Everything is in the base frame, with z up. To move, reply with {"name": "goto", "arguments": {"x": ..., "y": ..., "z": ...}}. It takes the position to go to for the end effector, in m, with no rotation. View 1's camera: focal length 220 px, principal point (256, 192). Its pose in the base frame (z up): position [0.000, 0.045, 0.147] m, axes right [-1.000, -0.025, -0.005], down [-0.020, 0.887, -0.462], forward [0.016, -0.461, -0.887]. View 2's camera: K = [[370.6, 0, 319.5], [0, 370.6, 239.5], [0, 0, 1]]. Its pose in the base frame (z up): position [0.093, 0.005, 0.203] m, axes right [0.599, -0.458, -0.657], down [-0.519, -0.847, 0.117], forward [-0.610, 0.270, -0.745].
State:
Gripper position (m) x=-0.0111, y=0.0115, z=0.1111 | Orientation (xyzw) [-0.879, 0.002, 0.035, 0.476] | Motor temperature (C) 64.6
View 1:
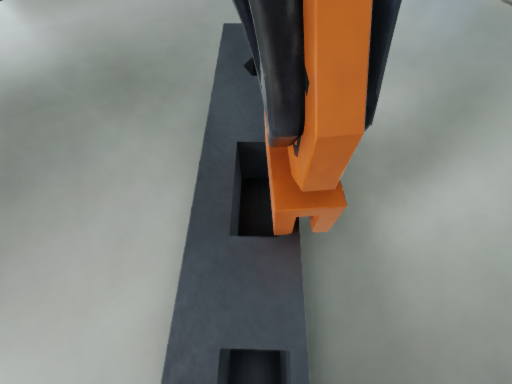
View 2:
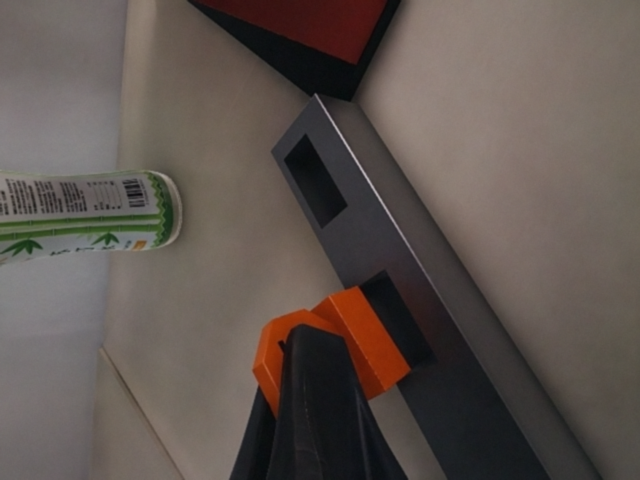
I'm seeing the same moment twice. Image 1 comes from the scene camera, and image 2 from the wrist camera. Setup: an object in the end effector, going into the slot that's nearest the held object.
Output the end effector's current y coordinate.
0.0115 m
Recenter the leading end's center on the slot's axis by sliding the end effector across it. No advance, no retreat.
{"name": "goto", "arguments": {"x": 0.0019, "y": 0.0115, "z": 0.1111}}
